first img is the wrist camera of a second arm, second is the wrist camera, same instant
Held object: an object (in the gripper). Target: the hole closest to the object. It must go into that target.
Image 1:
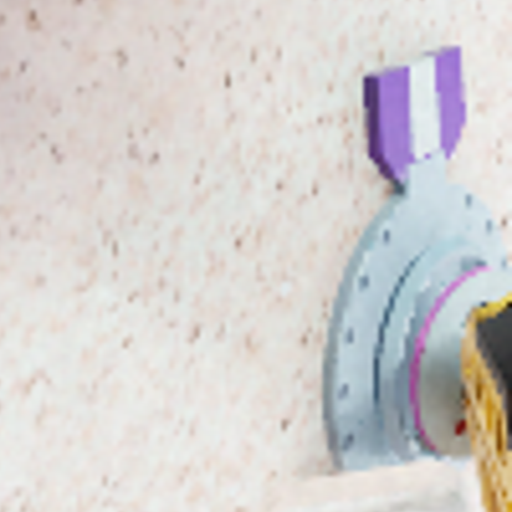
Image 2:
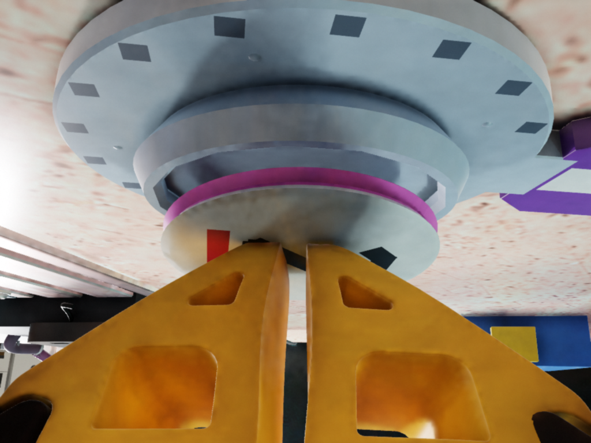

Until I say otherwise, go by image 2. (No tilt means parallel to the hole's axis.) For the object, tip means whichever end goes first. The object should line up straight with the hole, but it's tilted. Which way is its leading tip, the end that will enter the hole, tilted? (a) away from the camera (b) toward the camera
a
